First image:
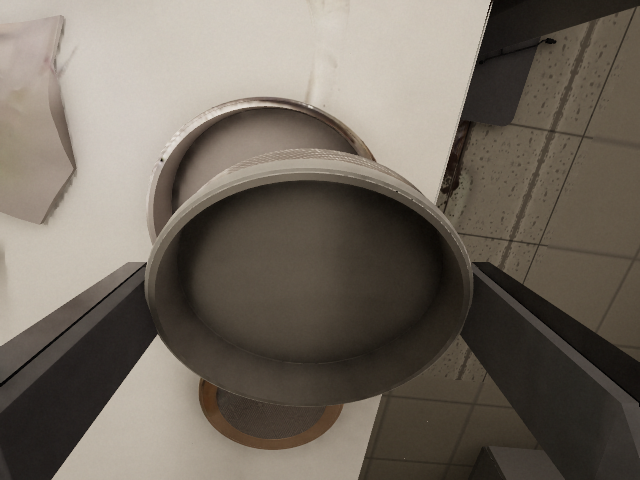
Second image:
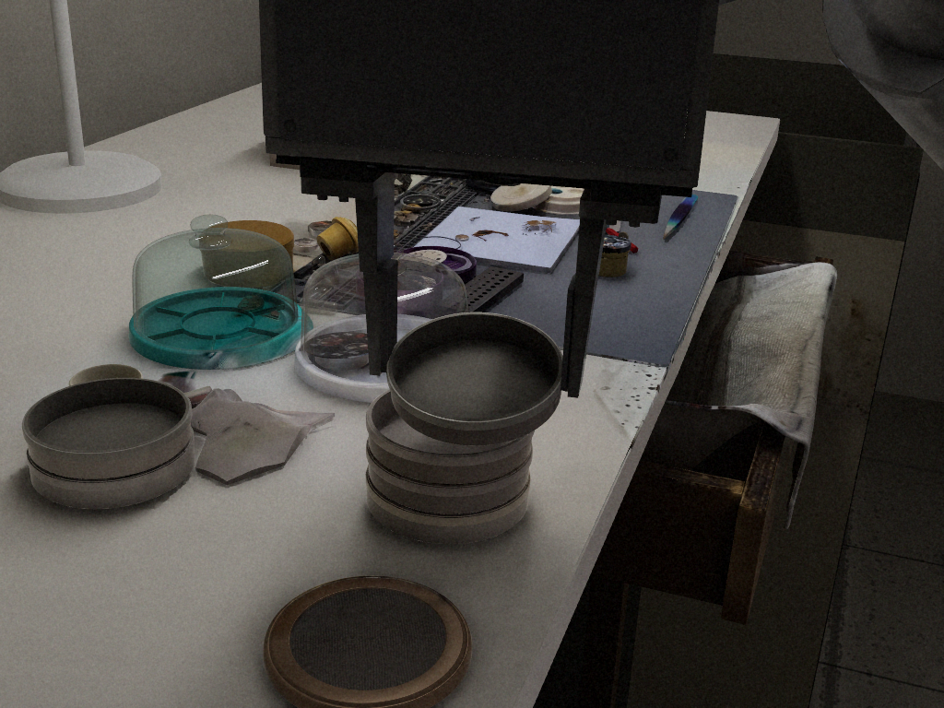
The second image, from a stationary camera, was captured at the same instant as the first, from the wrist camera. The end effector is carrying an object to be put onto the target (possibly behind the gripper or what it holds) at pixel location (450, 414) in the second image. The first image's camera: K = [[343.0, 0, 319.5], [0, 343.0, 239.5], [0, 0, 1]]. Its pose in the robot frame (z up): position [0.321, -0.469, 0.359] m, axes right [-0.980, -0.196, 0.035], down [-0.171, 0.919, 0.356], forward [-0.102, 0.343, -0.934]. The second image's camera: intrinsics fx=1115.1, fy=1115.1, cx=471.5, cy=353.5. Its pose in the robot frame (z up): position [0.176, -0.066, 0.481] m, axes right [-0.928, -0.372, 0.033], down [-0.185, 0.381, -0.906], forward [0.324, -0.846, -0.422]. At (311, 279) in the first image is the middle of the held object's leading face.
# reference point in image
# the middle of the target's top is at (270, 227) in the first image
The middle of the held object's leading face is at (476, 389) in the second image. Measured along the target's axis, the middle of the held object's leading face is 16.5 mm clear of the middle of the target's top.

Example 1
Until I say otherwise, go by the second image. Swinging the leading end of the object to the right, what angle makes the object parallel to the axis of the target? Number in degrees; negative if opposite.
-3
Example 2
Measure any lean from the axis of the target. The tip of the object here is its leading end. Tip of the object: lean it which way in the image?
Left
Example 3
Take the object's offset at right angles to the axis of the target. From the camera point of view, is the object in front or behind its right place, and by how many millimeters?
In front, 10 mm
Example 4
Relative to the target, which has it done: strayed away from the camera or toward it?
toward
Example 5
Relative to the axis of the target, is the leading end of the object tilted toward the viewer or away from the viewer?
away
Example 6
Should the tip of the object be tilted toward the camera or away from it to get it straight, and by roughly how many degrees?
Toward the camera, 13°
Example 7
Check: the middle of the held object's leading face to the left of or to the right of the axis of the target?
right
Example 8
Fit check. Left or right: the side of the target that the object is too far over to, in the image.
Right
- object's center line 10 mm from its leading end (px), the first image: (311, 308)
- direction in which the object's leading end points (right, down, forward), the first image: [-0.03, -0.56, 0.83]
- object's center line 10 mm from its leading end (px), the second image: (475, 369)
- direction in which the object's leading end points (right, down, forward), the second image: [0.02, 0.79, 0.61]
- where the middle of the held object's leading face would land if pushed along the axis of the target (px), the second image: (474, 426)
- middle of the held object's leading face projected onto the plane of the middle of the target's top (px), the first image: (310, 252)
